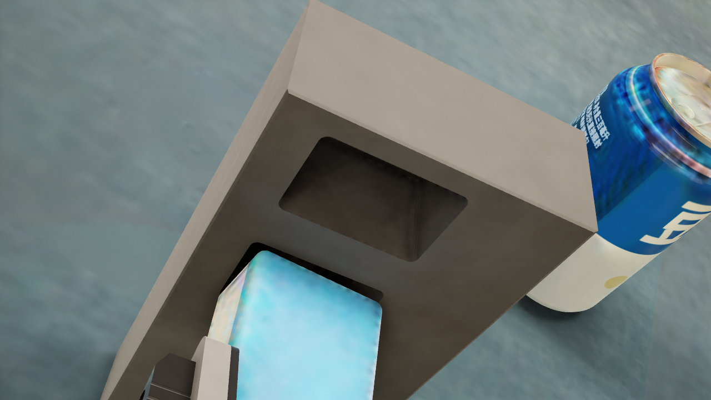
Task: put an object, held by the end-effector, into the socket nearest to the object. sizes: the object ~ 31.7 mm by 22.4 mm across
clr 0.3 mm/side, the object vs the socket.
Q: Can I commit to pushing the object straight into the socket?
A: No. Turn the object 5° counterclockwise, as seen from its tail end. Then slide it straight in.

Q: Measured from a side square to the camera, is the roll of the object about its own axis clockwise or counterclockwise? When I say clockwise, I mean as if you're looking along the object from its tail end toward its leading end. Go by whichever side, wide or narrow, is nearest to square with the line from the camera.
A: clockwise
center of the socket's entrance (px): x=300, y=294
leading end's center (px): x=300, y=297
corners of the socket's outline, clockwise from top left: x=253, y=239, x=386, y=293, x=341, y=342, x=217, y=295
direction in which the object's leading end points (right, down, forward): [0.11, -0.73, 0.68]

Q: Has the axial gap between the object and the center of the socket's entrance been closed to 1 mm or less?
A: yes
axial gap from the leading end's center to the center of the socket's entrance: 0.9 mm
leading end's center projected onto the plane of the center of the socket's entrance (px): x=301, y=294
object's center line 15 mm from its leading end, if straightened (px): x=290, y=352
